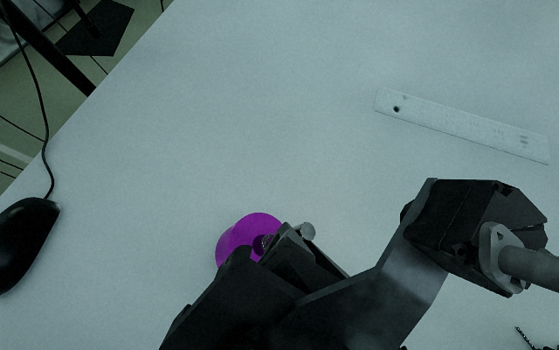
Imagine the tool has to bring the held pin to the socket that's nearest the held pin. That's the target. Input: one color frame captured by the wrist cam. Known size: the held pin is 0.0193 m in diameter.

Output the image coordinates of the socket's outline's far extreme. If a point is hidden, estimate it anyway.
(271, 242)
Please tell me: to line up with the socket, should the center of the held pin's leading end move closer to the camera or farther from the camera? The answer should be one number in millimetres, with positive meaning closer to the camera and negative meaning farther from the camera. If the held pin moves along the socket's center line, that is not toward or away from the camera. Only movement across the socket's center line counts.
-1.7
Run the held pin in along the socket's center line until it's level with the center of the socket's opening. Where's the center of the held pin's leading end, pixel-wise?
(261, 247)
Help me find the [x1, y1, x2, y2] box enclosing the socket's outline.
[252, 234, 272, 256]
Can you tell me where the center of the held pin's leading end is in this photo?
(270, 244)
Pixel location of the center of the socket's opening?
(262, 245)
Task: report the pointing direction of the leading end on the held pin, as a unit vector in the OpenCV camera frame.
[-0.47, 0.40, 0.79]
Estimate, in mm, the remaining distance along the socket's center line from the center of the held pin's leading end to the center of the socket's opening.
20.3 mm
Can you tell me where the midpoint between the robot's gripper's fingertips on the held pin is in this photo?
(289, 232)
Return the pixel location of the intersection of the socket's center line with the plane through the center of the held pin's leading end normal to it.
(271, 242)
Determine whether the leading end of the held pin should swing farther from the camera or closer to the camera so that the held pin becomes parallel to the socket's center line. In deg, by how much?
0°
